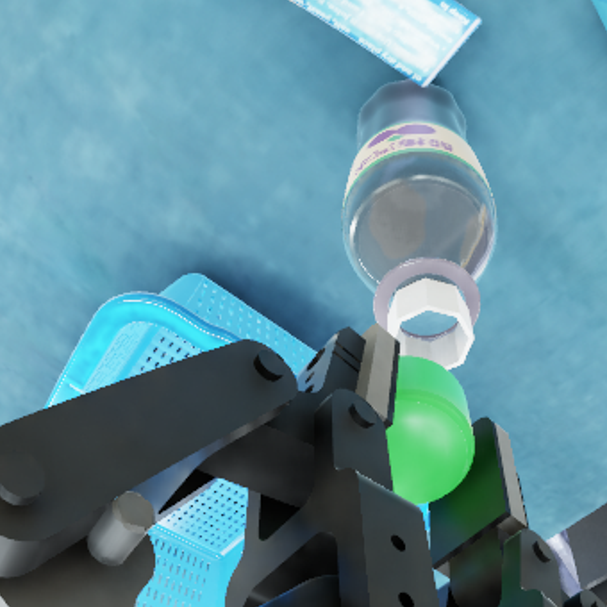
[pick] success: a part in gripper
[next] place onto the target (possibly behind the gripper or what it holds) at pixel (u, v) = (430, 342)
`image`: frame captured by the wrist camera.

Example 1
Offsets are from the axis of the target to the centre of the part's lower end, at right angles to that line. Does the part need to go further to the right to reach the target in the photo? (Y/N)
Y

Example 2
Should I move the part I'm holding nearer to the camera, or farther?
I should move it farther.

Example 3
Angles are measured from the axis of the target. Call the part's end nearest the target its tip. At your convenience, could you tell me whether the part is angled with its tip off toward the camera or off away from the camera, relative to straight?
Away

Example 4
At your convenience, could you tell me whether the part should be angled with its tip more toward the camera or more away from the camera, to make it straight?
Toward

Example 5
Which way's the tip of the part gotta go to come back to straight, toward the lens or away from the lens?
Toward
